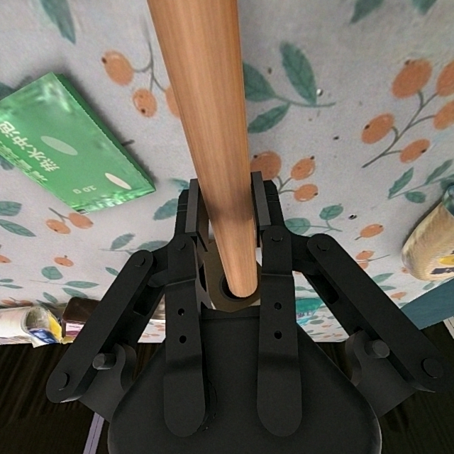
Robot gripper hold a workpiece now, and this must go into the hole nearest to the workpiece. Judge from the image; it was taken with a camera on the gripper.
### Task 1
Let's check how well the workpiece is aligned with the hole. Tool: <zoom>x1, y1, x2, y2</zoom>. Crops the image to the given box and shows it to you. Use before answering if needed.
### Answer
<zoom>200, 240, 300, 340</zoom>
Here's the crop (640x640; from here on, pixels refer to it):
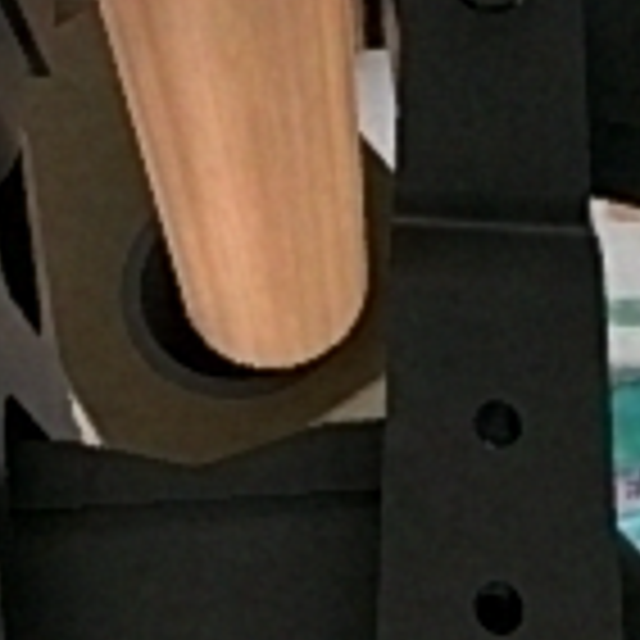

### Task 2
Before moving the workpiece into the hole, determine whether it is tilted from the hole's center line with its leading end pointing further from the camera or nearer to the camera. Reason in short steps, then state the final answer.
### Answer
Leading end at [274, 281]
50 mm back along its center line: [238, 81]
If it were straight, that would be at [240, 91]
The difference has a component of 9.7 px further from the camera
At about 7.17 px/mm, that's 9.7 / 7.17 = 1.4 mm
Its rear end leans asin(1.4 / 50) = 2° that way, so its leading end points nearer to the camera
=> Nearer

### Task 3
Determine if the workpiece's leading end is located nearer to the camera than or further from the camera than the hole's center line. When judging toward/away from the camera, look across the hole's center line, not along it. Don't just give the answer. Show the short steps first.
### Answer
Leading end at [274, 281], hole at [237, 282]
Gap along the axis ≈ 2.8 mm
Pushed straight in, it lands at [276, 289]
Its miss has a component of 14.9 px nearer to the camera
Scale that way ≈ 6.4 px/mm
Offset = 14.9 / 6.4 = 2.3 mm
=> Nearer
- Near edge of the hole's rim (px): [256, 378]
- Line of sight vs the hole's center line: 26 degrees
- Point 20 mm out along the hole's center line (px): [222, 216]
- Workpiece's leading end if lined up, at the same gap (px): [235, 273]
